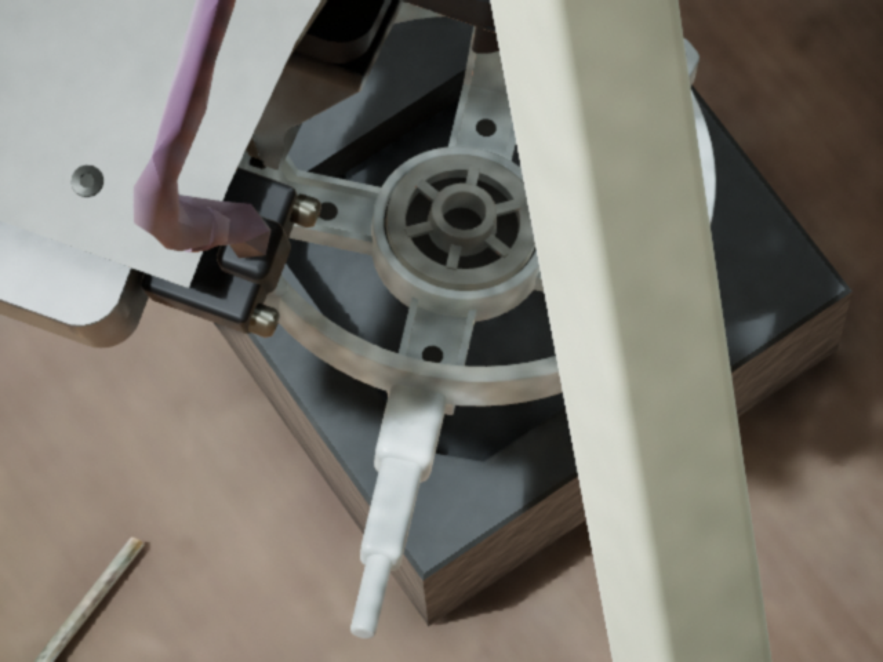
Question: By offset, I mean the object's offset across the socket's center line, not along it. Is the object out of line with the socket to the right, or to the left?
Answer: left

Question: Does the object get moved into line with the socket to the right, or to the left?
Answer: right

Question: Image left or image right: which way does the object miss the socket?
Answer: Image left

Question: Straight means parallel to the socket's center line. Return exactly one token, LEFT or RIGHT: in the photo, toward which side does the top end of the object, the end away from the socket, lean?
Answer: RIGHT

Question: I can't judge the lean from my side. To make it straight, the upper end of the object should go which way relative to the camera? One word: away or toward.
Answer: toward

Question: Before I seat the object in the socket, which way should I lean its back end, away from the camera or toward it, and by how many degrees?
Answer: Toward the camera, by 10 degrees.

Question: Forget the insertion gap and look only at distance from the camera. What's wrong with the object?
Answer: Too close to the camera.
